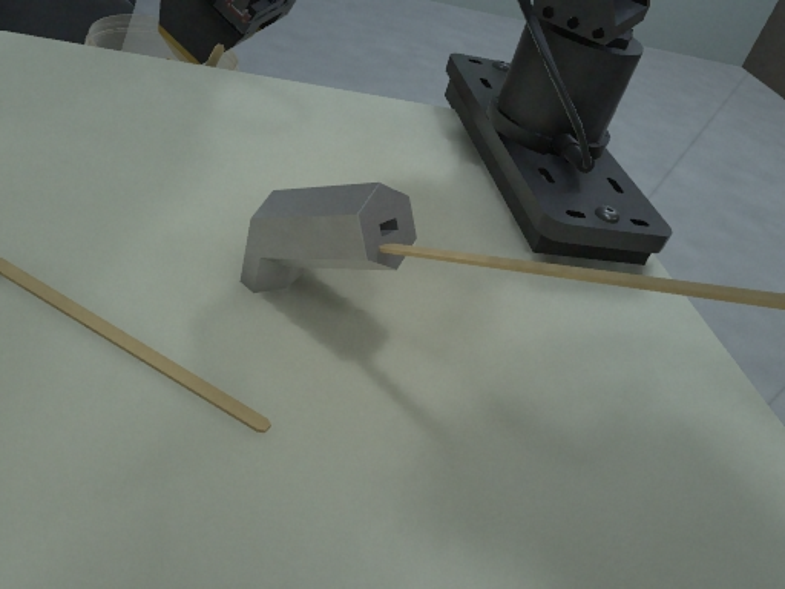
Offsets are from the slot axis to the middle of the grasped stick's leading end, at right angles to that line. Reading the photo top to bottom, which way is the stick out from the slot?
Toward the bottom
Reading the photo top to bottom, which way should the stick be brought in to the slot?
Toward the top
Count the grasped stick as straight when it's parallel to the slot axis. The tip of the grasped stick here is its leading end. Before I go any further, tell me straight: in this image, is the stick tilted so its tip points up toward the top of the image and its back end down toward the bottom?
Yes
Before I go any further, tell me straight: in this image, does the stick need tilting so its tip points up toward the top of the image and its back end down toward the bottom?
No
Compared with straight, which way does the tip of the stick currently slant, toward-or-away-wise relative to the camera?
Away from the camera
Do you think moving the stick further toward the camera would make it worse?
Yes
